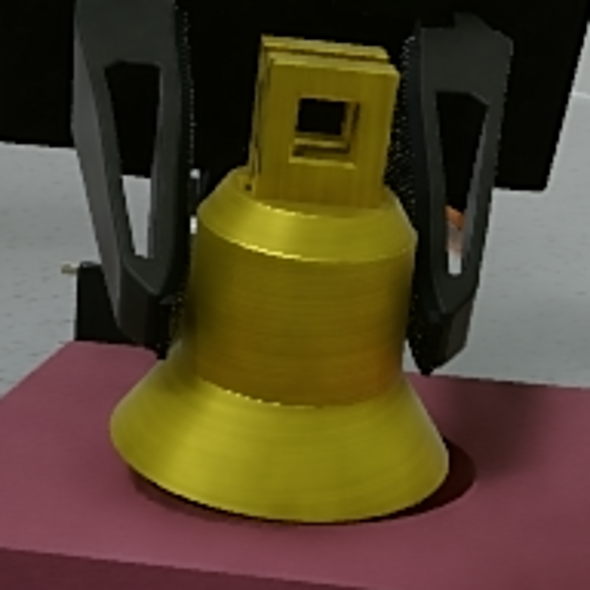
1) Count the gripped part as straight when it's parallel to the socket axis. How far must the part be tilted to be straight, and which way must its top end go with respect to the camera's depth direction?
7 degrees, top end away from the camera

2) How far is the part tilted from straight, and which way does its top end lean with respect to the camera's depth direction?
7 degrees, top end toward the camera

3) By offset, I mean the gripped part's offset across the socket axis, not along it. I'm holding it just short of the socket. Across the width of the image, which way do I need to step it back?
To the right.

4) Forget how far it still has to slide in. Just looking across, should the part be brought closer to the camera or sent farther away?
farther away

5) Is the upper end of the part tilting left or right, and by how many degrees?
Right, 5 degrees

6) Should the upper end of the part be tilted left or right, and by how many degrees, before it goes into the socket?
Left, 5 degrees

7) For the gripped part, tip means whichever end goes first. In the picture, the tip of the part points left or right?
left
